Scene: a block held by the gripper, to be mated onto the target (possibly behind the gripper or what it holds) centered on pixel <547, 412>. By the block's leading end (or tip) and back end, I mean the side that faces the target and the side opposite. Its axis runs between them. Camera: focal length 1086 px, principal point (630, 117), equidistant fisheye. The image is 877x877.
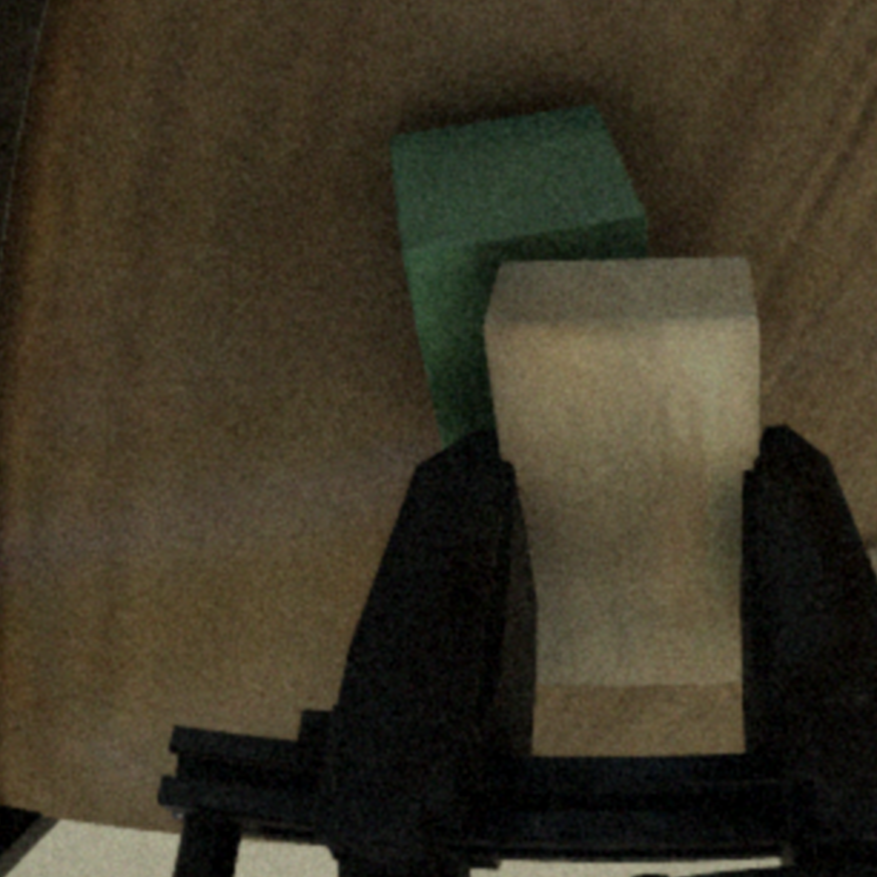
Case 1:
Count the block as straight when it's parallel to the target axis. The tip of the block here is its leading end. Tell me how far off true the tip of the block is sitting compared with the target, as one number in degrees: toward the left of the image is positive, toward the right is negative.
-13°

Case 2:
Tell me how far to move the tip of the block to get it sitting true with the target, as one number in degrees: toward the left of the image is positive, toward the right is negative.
13°

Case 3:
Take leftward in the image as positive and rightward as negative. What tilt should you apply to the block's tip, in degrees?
13°

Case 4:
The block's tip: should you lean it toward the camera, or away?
toward

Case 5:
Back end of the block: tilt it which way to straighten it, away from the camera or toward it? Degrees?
Away from the camera, 12°

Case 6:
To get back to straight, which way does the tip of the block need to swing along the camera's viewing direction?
Toward the camera

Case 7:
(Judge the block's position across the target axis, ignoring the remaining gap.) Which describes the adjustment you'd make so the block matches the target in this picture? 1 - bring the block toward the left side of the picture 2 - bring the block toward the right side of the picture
1

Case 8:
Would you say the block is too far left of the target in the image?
No

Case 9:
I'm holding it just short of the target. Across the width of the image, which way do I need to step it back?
To the left.

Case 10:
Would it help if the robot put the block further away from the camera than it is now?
No

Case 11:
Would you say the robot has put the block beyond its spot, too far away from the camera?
Yes

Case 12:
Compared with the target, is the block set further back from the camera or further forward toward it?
Further back
